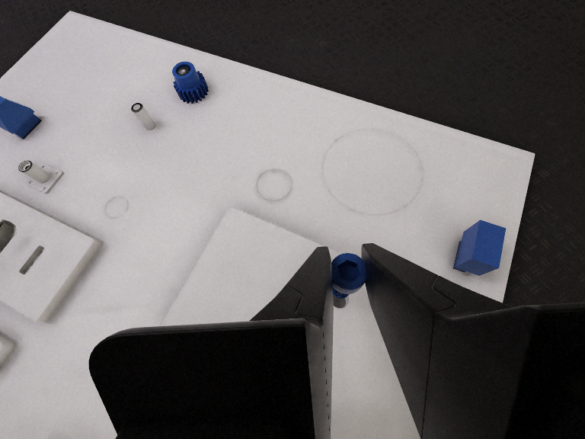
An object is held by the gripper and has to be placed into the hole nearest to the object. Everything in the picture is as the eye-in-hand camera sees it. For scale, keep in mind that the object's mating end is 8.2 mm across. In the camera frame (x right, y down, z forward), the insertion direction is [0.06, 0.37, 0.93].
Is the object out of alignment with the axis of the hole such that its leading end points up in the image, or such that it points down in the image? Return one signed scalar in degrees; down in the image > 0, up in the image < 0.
3
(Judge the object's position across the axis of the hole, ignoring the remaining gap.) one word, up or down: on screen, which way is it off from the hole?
up
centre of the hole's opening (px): (339, 298)
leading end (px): (340, 288)
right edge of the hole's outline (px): (348, 298)
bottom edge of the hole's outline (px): (340, 308)
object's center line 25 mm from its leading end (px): (347, 272)
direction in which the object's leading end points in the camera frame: [0.05, 0.42, 0.91]
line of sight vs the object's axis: 14°
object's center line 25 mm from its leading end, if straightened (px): (347, 276)
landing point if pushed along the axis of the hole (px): (336, 296)
